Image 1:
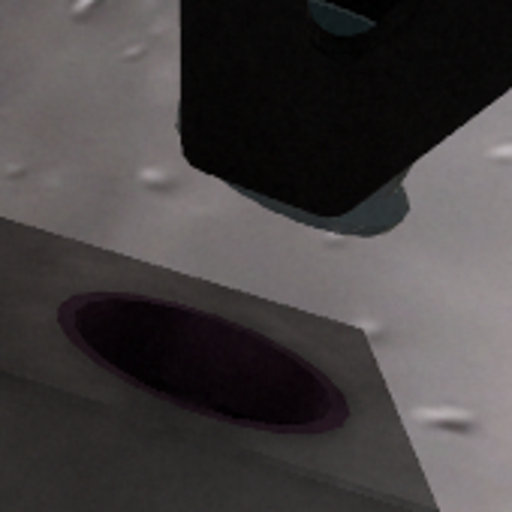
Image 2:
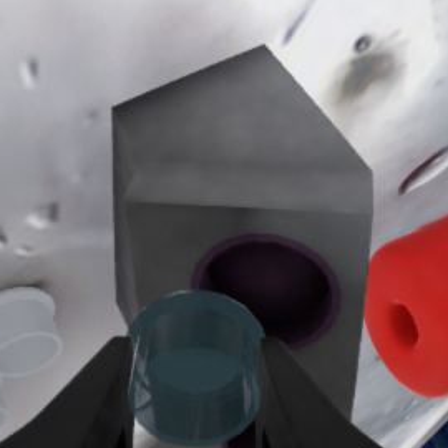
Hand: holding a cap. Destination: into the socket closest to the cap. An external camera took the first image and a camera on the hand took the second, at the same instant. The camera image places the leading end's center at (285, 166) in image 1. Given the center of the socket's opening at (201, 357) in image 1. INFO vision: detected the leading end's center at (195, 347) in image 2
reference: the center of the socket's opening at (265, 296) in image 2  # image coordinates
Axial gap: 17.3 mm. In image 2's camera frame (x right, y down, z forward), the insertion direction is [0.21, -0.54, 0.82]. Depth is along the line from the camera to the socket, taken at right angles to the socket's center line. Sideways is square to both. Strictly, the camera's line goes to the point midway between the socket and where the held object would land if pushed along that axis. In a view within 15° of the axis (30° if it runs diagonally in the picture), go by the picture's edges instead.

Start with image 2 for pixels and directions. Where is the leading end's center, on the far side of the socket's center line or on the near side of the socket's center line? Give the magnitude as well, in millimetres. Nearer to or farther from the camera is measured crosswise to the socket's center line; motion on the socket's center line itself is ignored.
near side, 0.6 mm
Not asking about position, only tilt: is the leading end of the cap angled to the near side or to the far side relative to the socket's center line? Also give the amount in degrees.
far side, 8.5 degrees
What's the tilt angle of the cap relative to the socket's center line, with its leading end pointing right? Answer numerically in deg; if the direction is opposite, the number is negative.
-9.1
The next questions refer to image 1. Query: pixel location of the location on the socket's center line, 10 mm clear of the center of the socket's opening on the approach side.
(238, 258)
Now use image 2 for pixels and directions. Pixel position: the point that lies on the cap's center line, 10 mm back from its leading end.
(194, 387)
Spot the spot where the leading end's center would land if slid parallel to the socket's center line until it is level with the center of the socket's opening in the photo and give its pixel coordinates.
(215, 282)
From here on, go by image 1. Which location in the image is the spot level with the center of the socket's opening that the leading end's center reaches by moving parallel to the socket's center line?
(222, 332)
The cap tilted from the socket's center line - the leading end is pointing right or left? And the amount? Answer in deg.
left, 8.0 degrees
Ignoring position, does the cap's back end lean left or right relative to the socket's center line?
right
